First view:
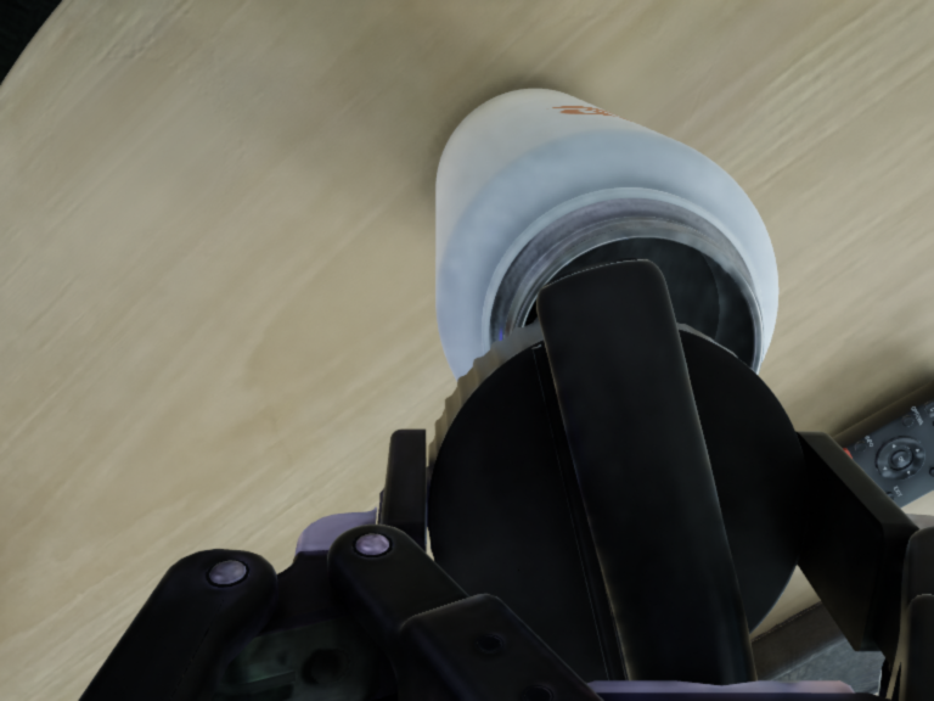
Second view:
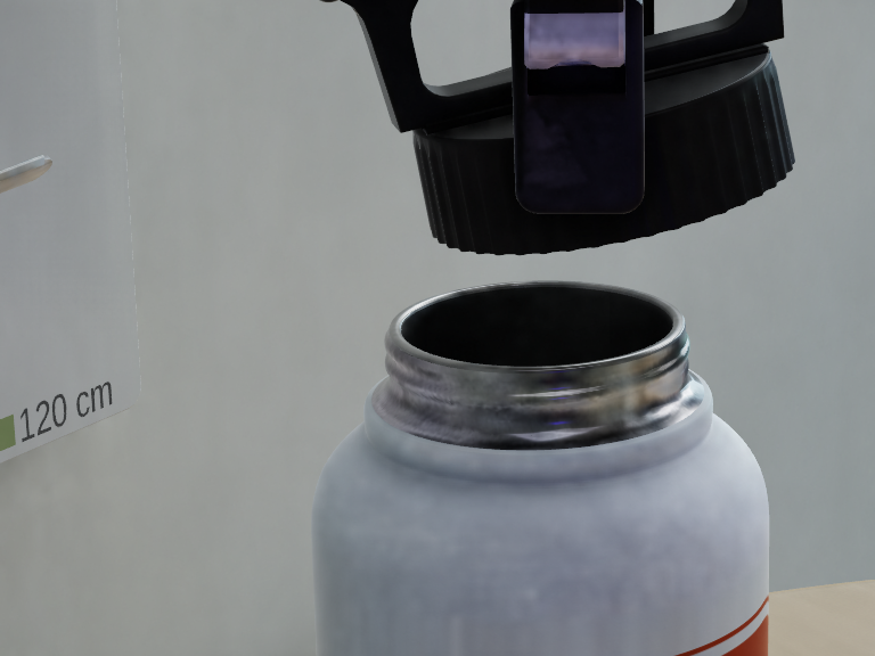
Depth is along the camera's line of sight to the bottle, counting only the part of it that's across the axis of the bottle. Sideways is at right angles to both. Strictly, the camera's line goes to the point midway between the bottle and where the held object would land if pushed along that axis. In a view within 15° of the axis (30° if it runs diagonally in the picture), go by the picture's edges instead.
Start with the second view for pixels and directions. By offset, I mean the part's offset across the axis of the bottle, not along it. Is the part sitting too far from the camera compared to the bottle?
No

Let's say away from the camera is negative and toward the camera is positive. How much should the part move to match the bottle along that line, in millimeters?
-14 mm

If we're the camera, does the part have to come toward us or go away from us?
away from us

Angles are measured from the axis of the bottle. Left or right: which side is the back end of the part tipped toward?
Left

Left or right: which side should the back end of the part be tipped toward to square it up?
Right

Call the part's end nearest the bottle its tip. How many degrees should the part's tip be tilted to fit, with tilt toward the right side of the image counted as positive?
-10°

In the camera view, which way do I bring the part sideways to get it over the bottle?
To the left
